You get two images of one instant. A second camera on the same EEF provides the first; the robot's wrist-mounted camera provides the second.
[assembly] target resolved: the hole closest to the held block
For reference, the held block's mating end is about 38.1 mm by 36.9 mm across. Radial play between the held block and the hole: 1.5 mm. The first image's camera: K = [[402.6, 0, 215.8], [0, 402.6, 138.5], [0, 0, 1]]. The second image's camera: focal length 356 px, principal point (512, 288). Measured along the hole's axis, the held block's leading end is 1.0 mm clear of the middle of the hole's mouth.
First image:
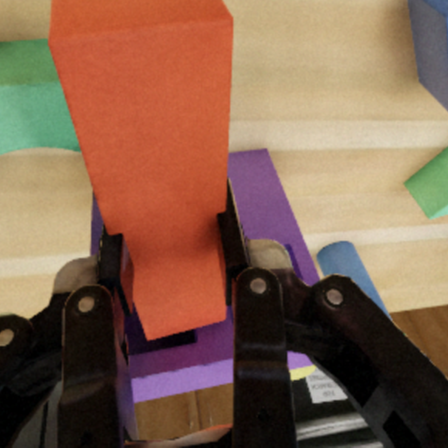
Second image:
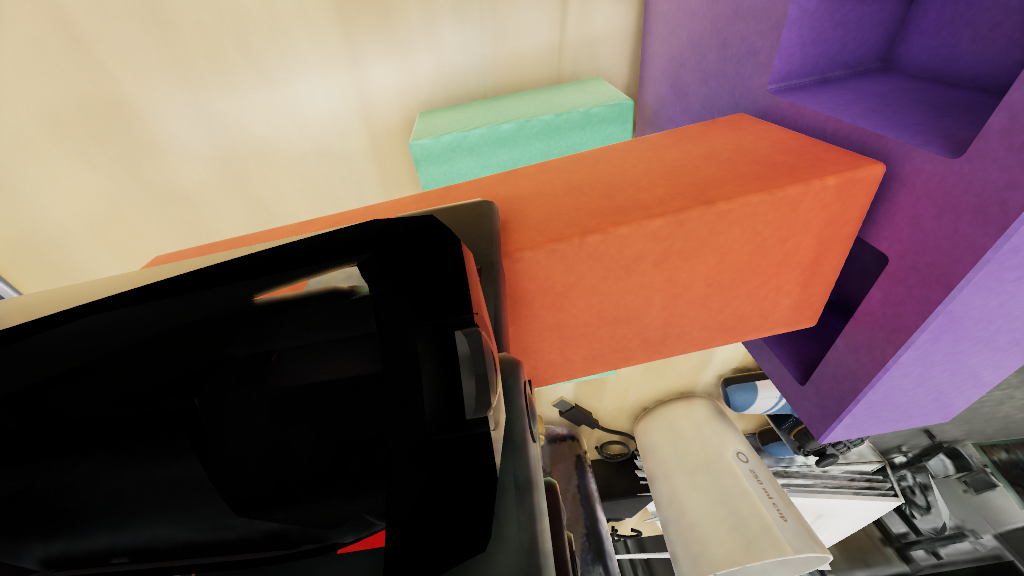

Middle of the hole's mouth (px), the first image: (150, 305)
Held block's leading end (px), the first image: (180, 291)
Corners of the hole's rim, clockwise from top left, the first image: (106, 272), (186, 259), (199, 342), (106, 360)
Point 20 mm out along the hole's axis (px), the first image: (146, 284)
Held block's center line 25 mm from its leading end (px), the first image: (176, 265)
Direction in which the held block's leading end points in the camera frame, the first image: [0.00, 0.71, 0.70]
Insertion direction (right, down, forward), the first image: [-0.03, 0.73, 0.68]
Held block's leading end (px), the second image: (778, 214)
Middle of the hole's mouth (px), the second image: (773, 272)
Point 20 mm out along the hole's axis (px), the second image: (692, 287)
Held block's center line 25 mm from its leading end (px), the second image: (670, 239)
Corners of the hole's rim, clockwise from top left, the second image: (745, 162), (893, 257), (802, 388), (712, 280)
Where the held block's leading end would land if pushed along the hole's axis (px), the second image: (783, 213)
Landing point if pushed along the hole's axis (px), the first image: (180, 292)
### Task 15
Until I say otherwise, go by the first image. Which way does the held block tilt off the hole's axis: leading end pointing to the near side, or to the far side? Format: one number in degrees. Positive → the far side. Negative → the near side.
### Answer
1.3
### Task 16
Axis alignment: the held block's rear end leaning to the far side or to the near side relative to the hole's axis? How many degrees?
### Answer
1.3 deg to the near side
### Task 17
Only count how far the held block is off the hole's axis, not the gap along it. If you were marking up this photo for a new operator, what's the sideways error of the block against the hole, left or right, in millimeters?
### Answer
Right, 14.7 mm
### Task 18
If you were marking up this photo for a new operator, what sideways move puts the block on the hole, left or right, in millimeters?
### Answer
Left, 14.7 mm
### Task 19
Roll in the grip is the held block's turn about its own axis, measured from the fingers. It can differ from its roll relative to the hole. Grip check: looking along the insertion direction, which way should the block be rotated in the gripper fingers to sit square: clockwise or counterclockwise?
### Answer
Clockwise
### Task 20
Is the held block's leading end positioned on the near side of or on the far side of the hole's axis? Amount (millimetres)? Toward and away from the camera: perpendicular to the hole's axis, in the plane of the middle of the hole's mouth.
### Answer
3.5 mm to the far side
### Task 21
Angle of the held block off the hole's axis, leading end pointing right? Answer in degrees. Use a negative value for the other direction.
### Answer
1.9
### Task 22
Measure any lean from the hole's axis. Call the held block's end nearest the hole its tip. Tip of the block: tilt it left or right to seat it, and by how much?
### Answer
Left by 1.9°
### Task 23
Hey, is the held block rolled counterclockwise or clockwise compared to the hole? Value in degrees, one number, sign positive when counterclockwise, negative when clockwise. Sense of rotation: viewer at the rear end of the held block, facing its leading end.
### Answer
3.5
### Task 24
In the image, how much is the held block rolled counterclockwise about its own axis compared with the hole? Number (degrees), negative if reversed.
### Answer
3.5
